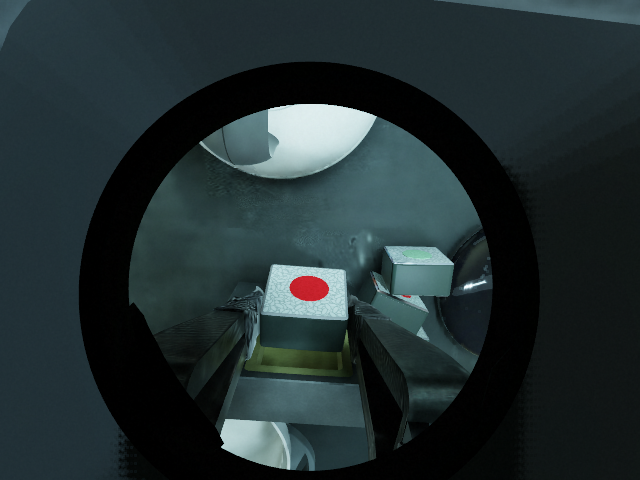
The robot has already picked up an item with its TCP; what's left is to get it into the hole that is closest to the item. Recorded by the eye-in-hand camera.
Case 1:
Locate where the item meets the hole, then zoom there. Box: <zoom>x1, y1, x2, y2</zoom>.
<zoom>220, 200, 400, 380</zoom>
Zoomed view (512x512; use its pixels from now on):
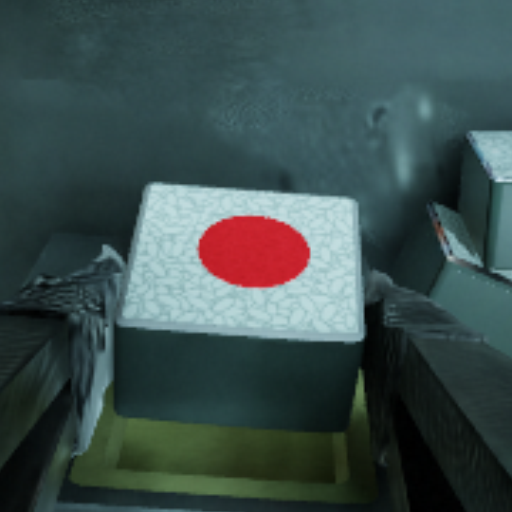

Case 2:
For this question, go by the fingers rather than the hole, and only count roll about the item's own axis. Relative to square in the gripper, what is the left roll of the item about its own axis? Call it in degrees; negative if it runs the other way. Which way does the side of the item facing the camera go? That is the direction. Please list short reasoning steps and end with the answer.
Across its leading end, its midline runs from [128, 340] to [347, 359]
Square in the fingers, that would run from [128, 340] to [347, 359]
So it's rolled about 0°
Answer: 0

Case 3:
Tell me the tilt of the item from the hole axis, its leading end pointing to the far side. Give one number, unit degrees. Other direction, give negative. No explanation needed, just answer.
14

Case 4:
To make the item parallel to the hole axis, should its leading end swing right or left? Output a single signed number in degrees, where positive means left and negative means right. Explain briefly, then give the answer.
Leading end at [238, 350]
20 mm back along its center line: [247, 259]
If it were straight, that would be at [247, 244]
The difference has a component of 1.8 px right
At about 6.01 px/mm, that's 1.8 / 6.01 = 0.3 mm
Its tail end leans asin(0.3 / 20) = 1° that way, so its leading end points left
Answer: -1

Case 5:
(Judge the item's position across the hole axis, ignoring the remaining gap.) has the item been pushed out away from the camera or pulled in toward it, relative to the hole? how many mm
pulled in toward the camera, 1.7 mm

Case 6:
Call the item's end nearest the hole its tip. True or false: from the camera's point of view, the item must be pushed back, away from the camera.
True
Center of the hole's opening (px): [232, 408]
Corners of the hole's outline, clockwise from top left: [134, 344], [337, 359], [353, 486], [99, 469]
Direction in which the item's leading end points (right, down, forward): [-0.10, 0.87, 0.48]
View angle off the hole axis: 57°
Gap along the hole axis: 12.7 mm
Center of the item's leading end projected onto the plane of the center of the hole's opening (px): [233, 413]
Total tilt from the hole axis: 14°
